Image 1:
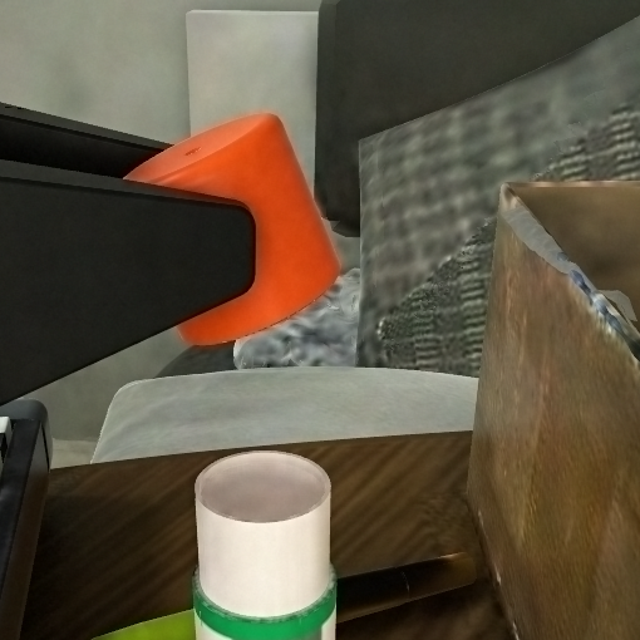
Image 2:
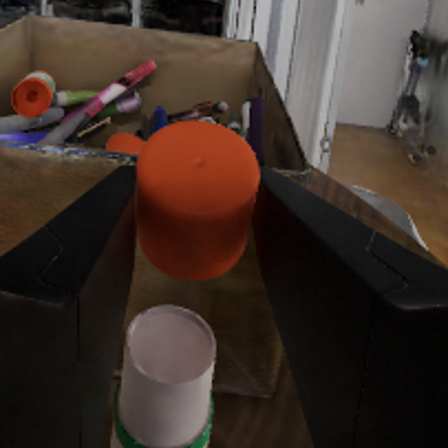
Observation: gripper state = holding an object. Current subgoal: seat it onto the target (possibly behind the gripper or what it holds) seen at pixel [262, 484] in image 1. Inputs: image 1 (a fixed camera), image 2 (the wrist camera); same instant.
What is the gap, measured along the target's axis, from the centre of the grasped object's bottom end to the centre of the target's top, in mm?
33

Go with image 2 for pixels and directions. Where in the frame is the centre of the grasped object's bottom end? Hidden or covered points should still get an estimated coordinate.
[191, 226]

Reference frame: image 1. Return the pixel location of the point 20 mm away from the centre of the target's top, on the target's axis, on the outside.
[260, 376]

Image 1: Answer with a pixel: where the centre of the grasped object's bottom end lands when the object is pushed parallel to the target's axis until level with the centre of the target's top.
[264, 490]

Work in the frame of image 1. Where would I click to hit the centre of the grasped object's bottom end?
[260, 300]

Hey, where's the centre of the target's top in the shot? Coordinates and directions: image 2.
[170, 340]

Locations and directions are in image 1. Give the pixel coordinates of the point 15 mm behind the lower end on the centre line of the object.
[217, 206]

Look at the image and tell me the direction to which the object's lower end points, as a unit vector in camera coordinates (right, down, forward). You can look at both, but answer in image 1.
[0.39, 0.80, 0.46]

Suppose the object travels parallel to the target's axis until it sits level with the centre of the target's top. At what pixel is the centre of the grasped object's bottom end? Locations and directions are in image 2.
[178, 341]

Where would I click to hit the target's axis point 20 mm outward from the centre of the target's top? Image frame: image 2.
[178, 274]

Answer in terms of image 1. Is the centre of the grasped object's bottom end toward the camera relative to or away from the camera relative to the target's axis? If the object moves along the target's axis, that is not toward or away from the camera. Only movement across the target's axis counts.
toward

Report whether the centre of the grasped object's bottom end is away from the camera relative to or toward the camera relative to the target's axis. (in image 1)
toward

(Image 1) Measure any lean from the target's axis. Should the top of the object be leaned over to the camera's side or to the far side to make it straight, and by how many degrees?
To the camera's side, 2 degrees.

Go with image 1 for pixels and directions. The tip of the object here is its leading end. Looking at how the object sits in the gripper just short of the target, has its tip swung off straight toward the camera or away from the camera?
Its tip has swung 2° toward the camera.

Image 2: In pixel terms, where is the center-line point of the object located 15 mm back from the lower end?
[195, 186]

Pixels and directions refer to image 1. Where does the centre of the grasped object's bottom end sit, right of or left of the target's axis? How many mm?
0 mm

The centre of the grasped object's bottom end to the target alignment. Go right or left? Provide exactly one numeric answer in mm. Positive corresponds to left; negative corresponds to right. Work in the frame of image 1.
0

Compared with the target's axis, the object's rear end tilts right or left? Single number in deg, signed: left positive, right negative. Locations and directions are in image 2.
1
